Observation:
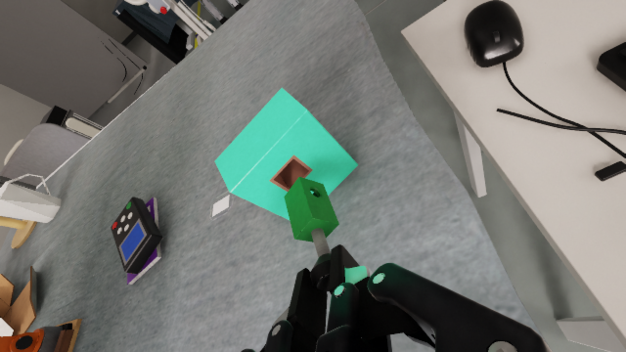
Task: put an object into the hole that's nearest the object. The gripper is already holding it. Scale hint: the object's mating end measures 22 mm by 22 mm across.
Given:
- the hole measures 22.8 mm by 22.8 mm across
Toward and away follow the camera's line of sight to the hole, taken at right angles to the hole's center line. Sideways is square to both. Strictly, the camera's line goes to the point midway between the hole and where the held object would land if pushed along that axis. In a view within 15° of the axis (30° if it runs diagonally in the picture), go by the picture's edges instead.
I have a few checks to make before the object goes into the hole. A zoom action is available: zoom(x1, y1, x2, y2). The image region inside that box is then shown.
zoom(230, 130, 410, 310)
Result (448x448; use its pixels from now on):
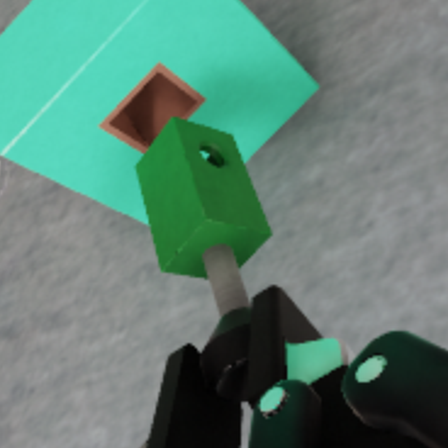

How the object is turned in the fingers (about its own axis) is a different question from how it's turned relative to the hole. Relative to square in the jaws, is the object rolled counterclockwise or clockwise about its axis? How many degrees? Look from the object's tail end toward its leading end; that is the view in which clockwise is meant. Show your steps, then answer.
Across its leading end, its midline runs from x=152, y=141 to x=213, y=158
Square in the fingers, that would run from x=161, y=133 to x=204, y=165
So it's rolled about 20° counterclockwise
Answer: counterclockwise, 20 deg

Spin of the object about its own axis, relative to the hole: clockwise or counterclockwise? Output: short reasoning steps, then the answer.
Across its leading end, its midline runs from x=152, y=141 to x=213, y=158
Matched to the hole, that would run from x=161, y=133 to x=204, y=165
So it's rolled about 20° counterclockwise
Answer: counterclockwise

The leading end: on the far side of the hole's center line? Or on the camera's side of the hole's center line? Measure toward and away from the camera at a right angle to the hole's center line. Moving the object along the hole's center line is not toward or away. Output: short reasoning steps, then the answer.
Leading end at x=183, y=150, hole at x=154, y=112
Gap along the axis ≈ 21.4 mm
Pushed straight in, it lands at x=152, y=109
Its miss has a component of 3.9 px towards the camera
Scale that way ≈ 2.16 px/mm
Offset = 3.9 / 2.16 = 1.8 mm
Answer: camera's side

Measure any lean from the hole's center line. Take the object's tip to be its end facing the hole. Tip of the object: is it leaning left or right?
Right.

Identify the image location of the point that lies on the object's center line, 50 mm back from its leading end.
x=229, y=292

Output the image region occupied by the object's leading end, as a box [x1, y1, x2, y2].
[134, 115, 233, 181]

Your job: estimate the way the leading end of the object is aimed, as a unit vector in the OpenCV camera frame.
[-0.25, -0.67, 0.70]

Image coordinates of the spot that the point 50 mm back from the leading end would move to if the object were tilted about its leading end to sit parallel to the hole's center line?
x=277, y=271

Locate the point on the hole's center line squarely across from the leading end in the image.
x=186, y=153
